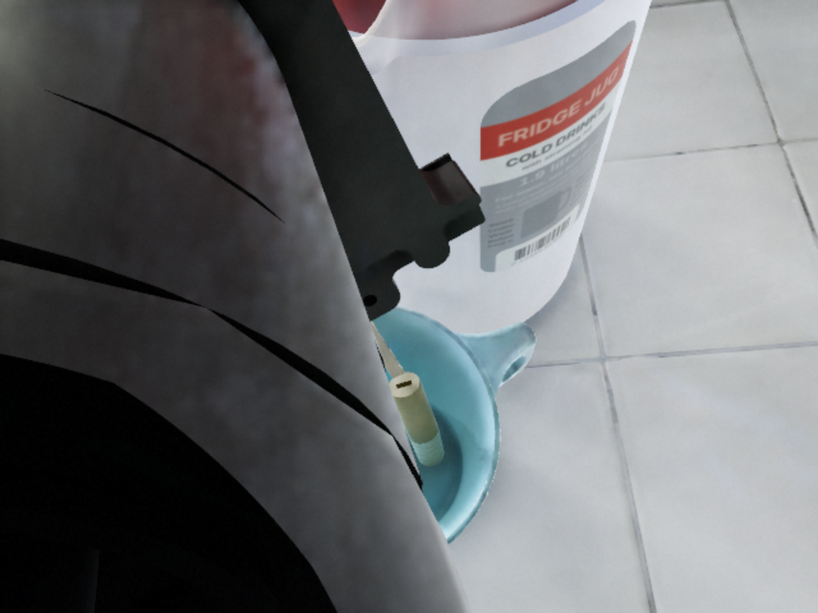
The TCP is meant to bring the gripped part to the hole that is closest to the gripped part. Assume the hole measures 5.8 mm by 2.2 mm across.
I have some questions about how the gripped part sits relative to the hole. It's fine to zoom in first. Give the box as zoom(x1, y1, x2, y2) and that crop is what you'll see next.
zoom(360, 300, 490, 430)
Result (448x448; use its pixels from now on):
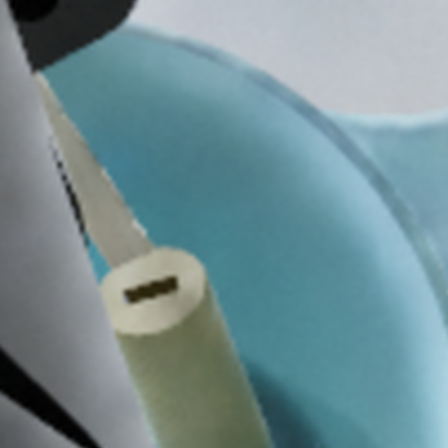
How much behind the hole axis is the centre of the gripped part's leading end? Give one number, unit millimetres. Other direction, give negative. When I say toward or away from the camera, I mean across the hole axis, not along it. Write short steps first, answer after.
Leading end at (132, 257), hole at (150, 290)
Gap along the axis ≈ 3.5 mm
Pushed straight in, it lands at (142, 279)
Its miss has a component of 13.4 px away from the viewer
Scale that way ≈ 6.9 px/mm
Offset = 13.4 / 6.9 = 1.9 mm
Answer: 1.9
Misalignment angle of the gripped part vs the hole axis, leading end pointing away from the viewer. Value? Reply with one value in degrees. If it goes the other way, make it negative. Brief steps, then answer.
If it were straight, the gripped part would be seen about 46° from end-on
It's seen about 58° from end-on
Its back end leans 58 - 46 = 12° away from the viewer, so its leading end points toward the viewer
Answer: -12
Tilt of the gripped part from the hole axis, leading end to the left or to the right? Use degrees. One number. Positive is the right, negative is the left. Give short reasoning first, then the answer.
Leading end at (132, 257)
10 mm back along its center line: (85, 186)
If it were straight, that would be at (104, 190)
The difference has a component of 15.9 px to the left
At about 10.1 px/mm, that's 15.9 / 10.1 = 1.6 mm
Its back end leans asin(1.6 / 10) = 9° that way, so its leading end points to the right
Answer: 9
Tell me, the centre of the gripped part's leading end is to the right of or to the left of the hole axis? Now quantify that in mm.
0.4 mm left
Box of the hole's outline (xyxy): [122, 274, 179, 306]
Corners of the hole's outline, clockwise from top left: (122, 290), (176, 274), (179, 290), (124, 306)
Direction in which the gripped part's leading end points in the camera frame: [0.46, 0.76, 0.46]
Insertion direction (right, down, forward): [0.27, 0.73, 0.63]
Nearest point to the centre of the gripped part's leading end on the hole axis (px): (141, 267)
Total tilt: 15°
